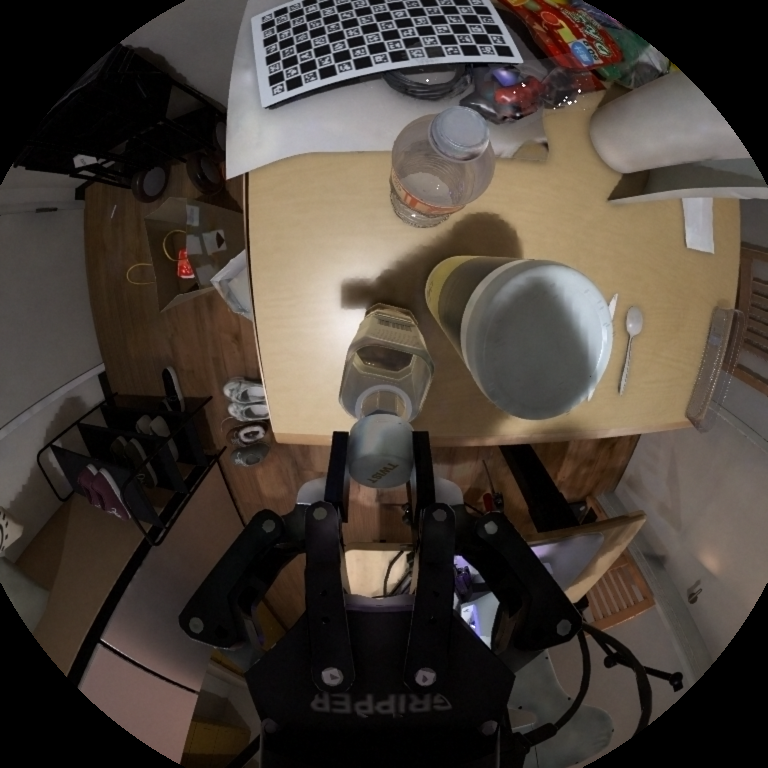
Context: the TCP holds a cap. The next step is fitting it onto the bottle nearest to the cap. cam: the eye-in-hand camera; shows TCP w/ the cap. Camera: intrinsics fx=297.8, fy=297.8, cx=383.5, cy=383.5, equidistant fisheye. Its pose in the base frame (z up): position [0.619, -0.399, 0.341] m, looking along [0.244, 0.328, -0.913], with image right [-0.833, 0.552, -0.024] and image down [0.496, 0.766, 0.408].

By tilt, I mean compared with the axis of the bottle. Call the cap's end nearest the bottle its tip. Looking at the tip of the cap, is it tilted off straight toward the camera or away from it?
Toward
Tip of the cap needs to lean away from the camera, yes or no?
Yes
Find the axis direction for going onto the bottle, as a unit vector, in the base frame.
[0.00, 0.00, -1.00]
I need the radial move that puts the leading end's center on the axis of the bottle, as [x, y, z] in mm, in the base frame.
[0.1, 0.2, 0.0]
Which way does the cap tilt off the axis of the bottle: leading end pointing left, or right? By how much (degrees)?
left, 2°
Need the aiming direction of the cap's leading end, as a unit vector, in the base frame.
[-0.14, -0.23, -0.96]
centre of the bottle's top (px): (382, 429)
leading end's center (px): (381, 436)
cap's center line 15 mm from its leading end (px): (381, 461)
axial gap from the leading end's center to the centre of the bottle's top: 6.3 mm
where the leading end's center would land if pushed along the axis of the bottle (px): (382, 429)
